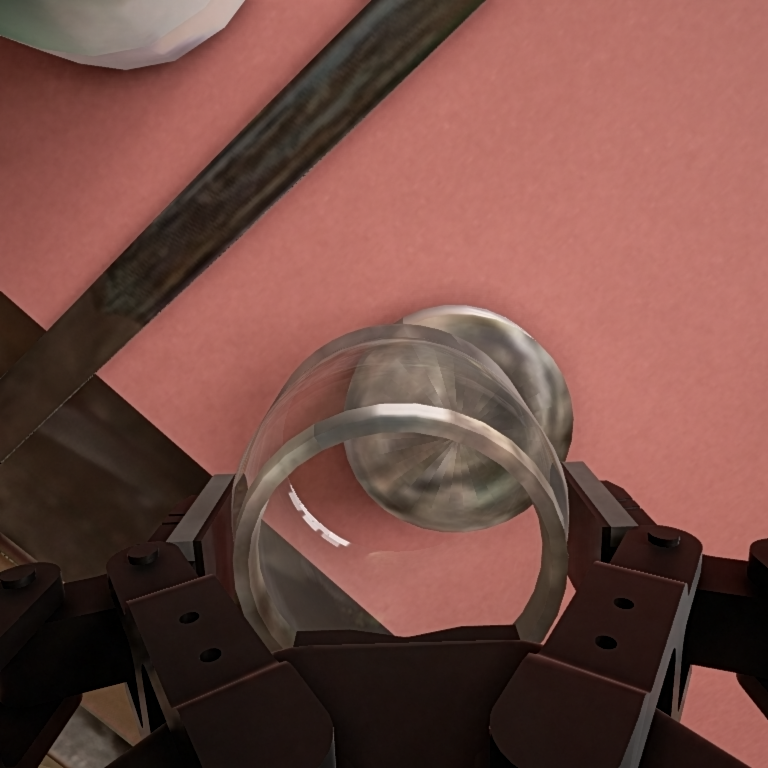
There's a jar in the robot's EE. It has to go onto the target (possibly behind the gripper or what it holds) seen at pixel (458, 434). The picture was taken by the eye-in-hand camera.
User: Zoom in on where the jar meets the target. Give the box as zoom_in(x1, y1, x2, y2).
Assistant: zoom_in(170, 290, 570, 690)
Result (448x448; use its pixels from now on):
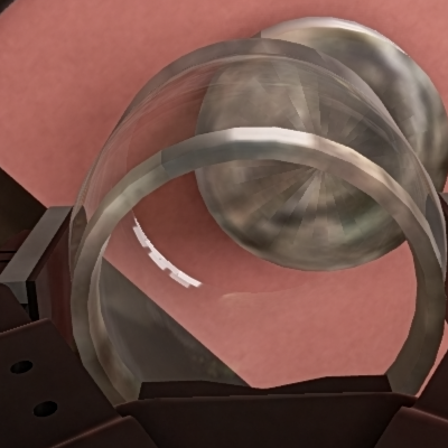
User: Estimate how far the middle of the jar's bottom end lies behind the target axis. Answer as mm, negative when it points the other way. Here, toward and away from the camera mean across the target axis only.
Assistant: 1.5
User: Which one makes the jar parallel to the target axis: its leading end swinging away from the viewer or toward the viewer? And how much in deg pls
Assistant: Away, 1 deg
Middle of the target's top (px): (322, 161)
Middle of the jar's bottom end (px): (255, 178)
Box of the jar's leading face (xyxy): [120, 45, 392, 297]
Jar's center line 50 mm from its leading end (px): (256, 278)
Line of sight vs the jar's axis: 22 deg
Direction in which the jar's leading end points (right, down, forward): [0.02, -0.28, 0.96]
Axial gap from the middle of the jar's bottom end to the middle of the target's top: 2.2 mm
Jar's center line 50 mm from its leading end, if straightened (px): (255, 273)
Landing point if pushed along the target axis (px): (255, 175)
